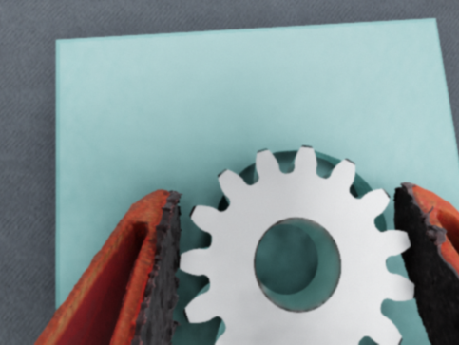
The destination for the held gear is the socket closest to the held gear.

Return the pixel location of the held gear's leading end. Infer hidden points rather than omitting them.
(285, 258)
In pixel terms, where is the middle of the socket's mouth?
(300, 239)
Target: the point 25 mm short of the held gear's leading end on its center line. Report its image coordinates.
(297, 263)
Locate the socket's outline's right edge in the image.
(388, 238)
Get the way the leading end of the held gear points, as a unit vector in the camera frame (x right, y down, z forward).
[-0.03, 0.35, 0.94]
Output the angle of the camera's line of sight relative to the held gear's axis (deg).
5 deg
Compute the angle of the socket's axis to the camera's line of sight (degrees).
13 deg
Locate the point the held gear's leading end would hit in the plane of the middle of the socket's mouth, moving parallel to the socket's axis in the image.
(283, 254)
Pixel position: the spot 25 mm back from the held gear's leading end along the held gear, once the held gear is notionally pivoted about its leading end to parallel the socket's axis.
(306, 287)
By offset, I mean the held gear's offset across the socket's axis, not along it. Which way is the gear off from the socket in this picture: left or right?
left
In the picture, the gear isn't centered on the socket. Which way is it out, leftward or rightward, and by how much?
Leftward, 4.4 mm
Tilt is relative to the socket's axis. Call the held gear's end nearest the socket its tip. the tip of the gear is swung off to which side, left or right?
right
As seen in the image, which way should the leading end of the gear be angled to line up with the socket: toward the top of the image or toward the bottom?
top
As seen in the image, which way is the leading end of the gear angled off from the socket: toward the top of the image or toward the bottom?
bottom
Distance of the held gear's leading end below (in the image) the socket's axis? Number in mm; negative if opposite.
3.4
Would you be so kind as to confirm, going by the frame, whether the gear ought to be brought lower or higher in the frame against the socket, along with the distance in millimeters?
Higher, 3.4 mm
